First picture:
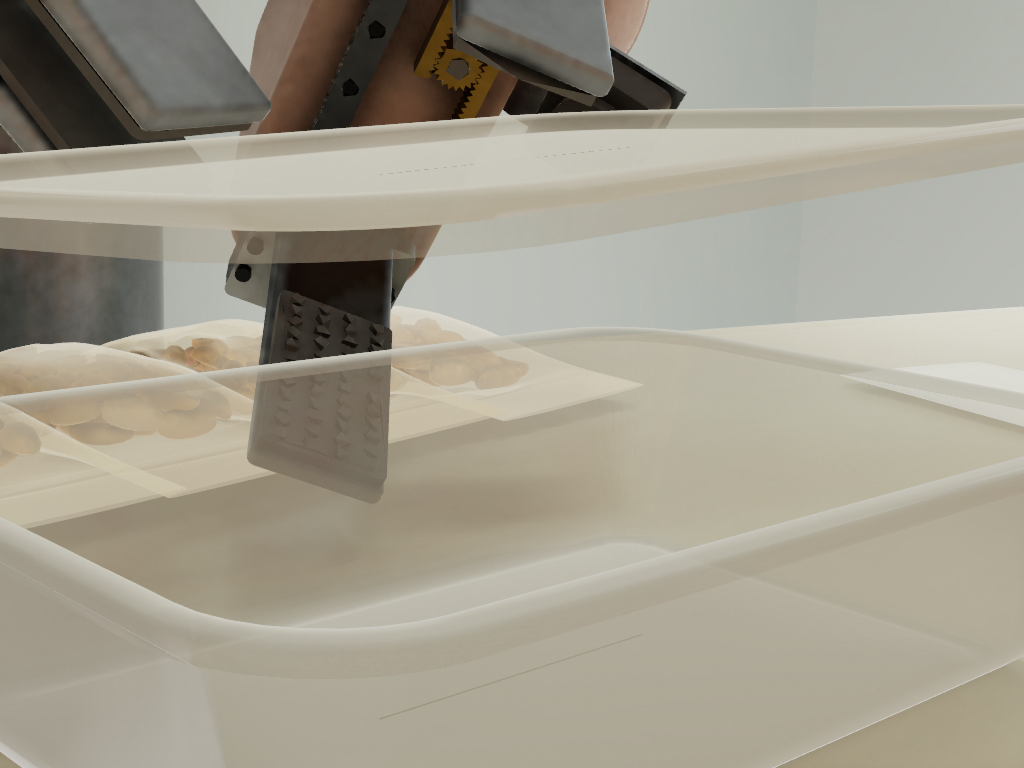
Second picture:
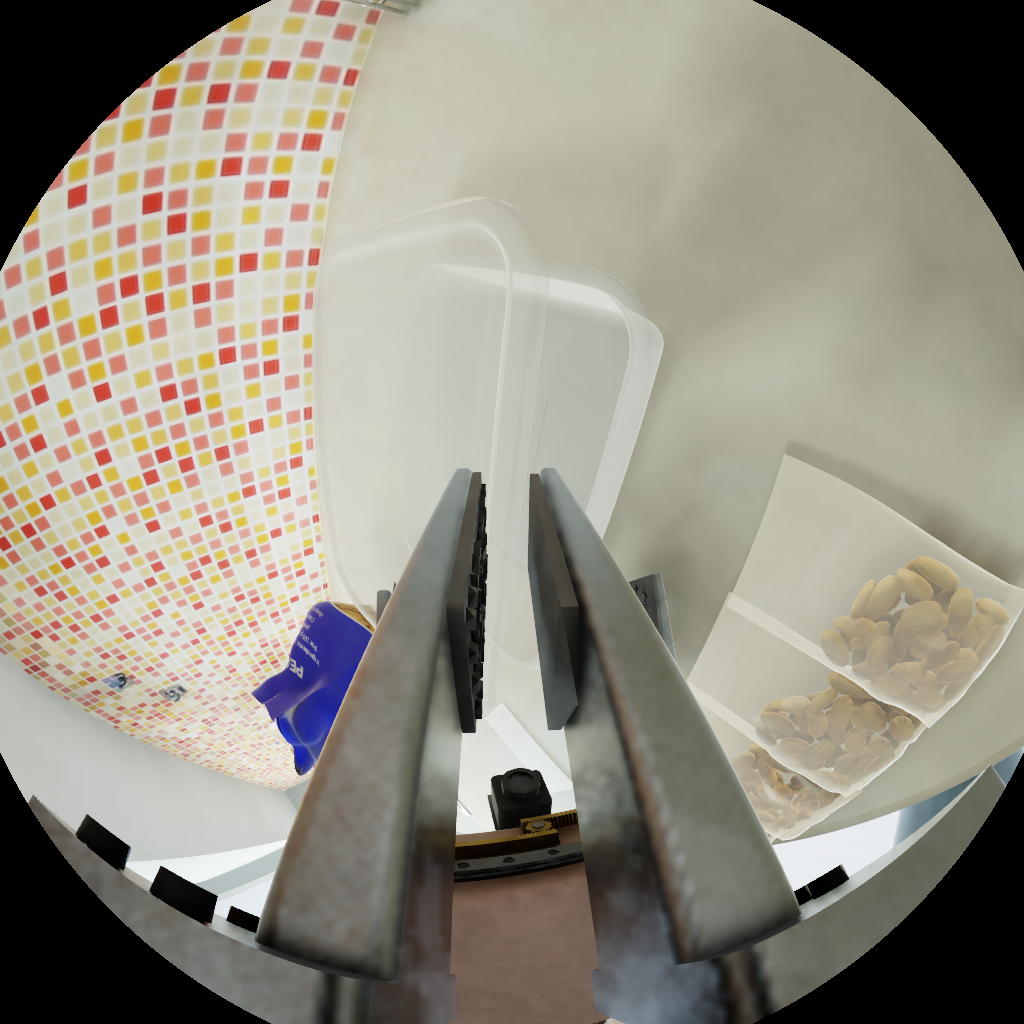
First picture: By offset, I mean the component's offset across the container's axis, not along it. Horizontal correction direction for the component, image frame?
right
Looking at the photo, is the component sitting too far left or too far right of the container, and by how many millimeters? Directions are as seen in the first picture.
Too far left, 3.4 mm
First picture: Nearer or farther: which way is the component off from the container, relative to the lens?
Nearer
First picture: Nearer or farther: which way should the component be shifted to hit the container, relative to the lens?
Farther
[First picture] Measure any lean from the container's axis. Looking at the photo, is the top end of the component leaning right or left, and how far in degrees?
Left, 4°
